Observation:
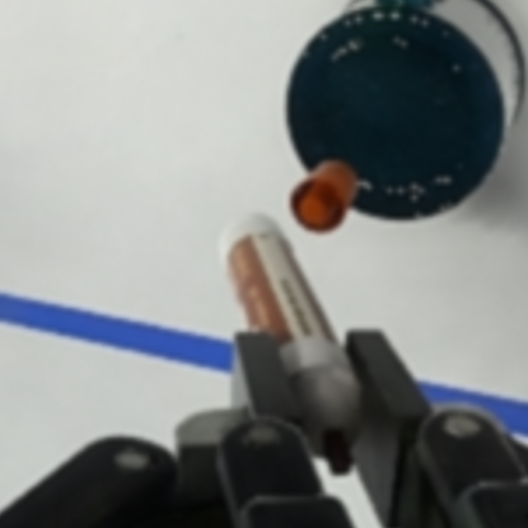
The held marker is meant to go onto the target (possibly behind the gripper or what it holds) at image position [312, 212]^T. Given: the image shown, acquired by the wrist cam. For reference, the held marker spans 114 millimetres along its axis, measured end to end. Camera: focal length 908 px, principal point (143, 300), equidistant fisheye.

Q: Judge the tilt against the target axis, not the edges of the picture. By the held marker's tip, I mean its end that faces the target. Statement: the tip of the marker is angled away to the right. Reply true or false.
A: false
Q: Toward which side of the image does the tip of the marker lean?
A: Left
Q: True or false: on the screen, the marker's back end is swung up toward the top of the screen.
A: True
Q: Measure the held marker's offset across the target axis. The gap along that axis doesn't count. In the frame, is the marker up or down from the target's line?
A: It's up from the line in the frame.
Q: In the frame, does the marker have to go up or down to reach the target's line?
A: It has to go down in the frame.
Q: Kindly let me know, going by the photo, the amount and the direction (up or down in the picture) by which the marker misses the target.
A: Up, 2.4 mm
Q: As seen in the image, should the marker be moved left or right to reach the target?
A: Right
